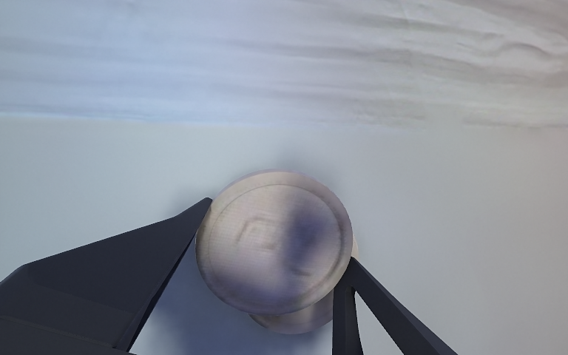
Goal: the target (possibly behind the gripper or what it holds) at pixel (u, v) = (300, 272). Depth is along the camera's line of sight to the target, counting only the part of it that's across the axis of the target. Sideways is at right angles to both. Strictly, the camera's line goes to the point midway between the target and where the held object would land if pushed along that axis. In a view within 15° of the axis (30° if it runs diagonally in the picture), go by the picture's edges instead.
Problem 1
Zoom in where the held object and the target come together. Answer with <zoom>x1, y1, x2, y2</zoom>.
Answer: <zoom>120, 35, 440, 355</zoom>
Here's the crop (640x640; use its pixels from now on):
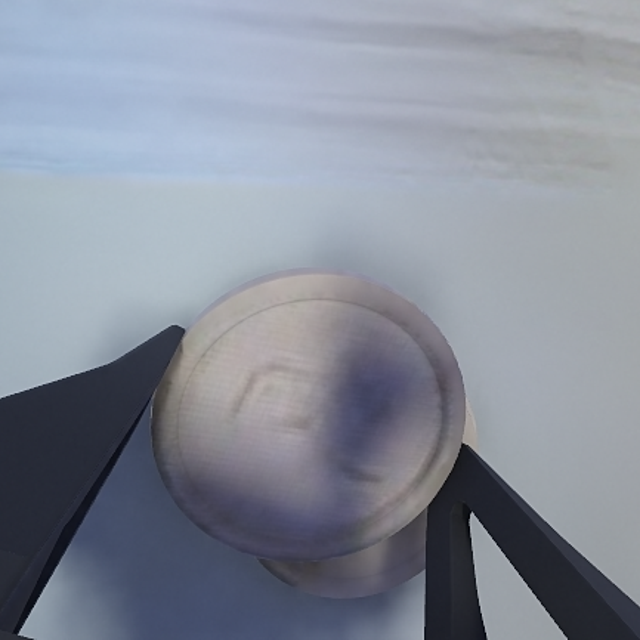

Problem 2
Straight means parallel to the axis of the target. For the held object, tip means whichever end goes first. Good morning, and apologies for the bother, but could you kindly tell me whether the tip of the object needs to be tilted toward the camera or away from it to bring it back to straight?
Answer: Away

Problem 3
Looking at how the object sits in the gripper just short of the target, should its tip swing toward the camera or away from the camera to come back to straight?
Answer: Its tip should swing 6° away from the camera.

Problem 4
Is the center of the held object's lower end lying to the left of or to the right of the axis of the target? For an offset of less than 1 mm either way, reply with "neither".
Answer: Left

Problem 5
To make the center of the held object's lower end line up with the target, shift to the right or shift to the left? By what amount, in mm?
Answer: Right, 4 mm

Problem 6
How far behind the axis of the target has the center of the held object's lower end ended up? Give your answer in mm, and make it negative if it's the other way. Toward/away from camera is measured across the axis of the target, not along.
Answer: -31

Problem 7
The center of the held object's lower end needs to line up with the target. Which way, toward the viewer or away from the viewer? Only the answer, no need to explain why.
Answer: Away

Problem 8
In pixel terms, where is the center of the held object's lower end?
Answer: (311, 412)

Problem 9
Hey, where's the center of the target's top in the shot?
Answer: (361, 475)

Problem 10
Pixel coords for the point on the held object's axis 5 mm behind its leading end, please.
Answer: (313, 421)

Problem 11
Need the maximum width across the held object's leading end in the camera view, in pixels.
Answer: 300 px

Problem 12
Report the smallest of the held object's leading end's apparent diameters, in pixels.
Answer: 269 px

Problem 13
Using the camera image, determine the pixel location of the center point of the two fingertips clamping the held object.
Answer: (319, 404)

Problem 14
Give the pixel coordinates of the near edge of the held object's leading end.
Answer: (238, 284)

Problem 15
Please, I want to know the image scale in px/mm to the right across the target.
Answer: 3.3

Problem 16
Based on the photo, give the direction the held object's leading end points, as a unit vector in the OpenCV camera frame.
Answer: [-0.13, -0.23, 0.97]

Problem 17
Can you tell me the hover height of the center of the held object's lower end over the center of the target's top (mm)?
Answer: 14 mm

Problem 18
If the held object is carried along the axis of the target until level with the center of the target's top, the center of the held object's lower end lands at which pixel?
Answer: (304, 396)
